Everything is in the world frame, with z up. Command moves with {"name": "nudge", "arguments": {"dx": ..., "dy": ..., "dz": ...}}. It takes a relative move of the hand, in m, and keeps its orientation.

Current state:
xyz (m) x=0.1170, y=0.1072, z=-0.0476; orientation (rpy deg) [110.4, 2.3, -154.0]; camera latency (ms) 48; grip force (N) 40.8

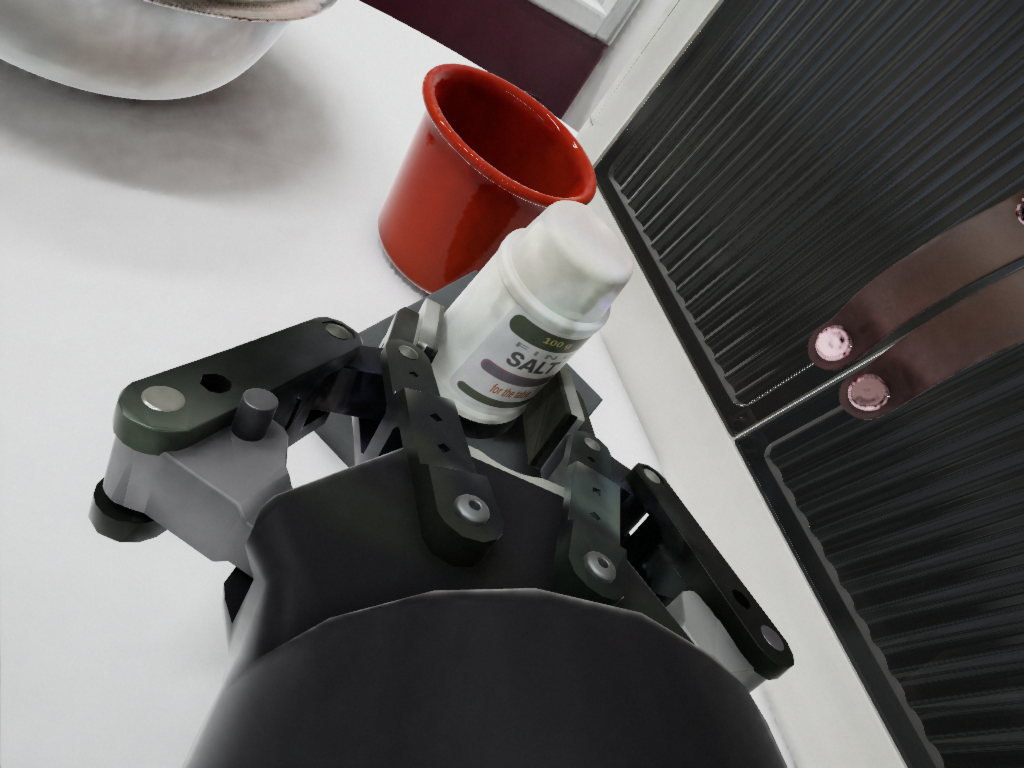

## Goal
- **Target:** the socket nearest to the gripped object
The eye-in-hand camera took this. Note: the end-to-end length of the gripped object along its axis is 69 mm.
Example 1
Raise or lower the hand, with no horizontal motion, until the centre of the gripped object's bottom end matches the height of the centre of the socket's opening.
{"name": "nudge", "arguments": {"dx": 0.0000, "dy": 0.0000, "dz": -0.0083}}
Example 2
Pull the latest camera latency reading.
48 ms
